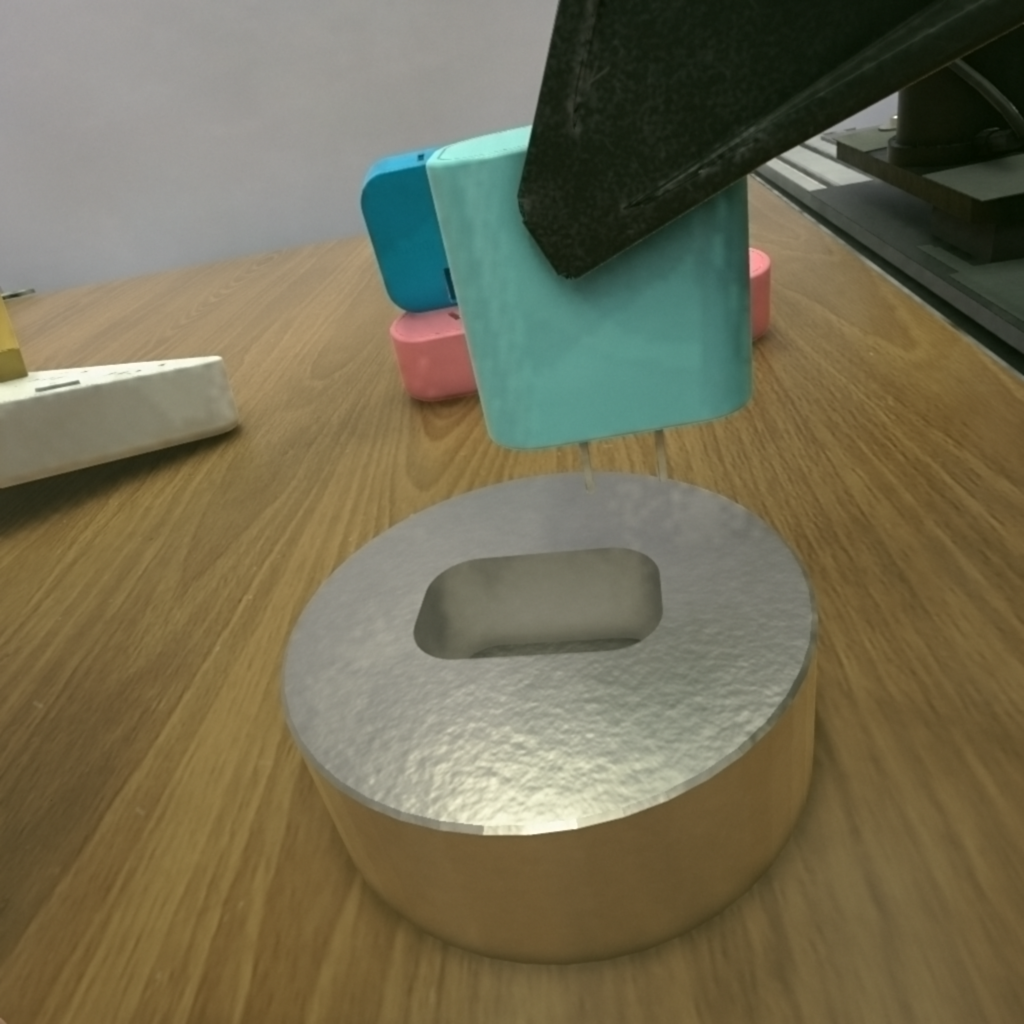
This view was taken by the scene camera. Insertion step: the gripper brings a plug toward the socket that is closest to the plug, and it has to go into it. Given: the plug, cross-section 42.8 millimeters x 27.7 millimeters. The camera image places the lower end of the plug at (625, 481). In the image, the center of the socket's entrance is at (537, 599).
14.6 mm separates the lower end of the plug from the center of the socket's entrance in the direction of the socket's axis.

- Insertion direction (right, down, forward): [0.18, 0.84, 0.51]
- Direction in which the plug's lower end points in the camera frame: [0.19, 0.83, 0.52]
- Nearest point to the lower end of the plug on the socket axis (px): (522, 532)
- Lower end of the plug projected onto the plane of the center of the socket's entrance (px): (633, 548)
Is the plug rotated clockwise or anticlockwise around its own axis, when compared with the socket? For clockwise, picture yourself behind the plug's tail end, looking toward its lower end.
Anticlockwise
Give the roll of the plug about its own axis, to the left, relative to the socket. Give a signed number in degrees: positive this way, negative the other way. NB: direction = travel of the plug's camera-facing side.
-6
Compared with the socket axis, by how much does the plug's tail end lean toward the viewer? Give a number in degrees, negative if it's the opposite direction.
0
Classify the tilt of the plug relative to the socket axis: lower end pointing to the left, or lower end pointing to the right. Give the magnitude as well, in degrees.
Right, 1 degree
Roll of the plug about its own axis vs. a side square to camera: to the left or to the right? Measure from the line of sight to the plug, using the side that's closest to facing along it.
Right
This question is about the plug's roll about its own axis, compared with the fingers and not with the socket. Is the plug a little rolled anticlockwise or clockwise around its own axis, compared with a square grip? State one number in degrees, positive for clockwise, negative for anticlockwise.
-1
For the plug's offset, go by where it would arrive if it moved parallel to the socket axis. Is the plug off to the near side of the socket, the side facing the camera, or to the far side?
far
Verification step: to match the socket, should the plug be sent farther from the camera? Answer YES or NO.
NO
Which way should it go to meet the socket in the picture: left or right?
Left
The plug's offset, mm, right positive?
18.9 mm
